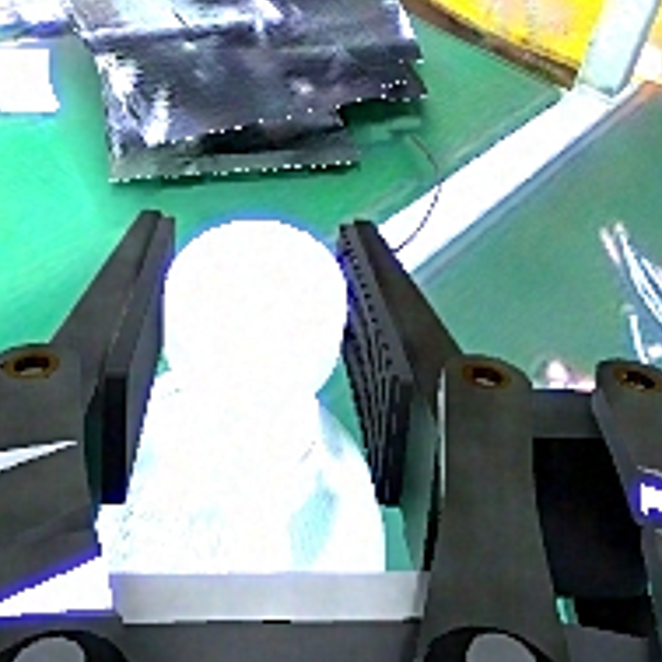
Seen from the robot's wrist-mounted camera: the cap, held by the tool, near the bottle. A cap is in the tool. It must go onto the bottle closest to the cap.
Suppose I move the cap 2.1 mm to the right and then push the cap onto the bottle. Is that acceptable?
Not yet. Tilt the cap's upper end 11 degrees further from the camera, pivoting on its leading end. Then make that move, and push it straight on.
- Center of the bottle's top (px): (253, 412)
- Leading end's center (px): (252, 334)
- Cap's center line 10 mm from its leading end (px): (255, 307)
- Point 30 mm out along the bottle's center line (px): (265, 321)
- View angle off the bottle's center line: 35 degrees
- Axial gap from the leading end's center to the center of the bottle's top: 25.7 mm
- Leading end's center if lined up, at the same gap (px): (263, 335)
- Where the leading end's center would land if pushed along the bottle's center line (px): (243, 410)
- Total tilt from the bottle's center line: 11 degrees
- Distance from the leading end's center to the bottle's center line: 2.1 mm
